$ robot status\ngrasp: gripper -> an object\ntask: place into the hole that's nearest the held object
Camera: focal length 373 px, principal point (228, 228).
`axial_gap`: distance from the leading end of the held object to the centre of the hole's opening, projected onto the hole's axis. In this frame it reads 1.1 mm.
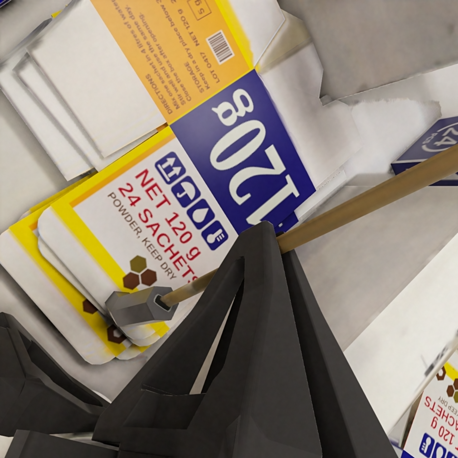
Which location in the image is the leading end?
(165, 302)
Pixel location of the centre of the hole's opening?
(163, 302)
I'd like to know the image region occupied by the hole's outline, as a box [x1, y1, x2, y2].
[155, 295, 171, 310]
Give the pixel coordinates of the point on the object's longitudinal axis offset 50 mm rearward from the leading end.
(235, 267)
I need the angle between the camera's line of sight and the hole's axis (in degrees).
31°
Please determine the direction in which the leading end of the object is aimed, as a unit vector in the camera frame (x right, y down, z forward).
[-0.63, 0.39, 0.67]
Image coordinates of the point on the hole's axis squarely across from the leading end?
(164, 302)
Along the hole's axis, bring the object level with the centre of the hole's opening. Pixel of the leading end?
(164, 302)
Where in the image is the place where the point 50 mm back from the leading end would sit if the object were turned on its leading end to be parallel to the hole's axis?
(236, 285)
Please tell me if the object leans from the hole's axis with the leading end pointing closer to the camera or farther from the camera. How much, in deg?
Closer, 2°
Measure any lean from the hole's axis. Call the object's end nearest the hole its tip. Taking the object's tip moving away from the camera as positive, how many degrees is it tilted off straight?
-2°
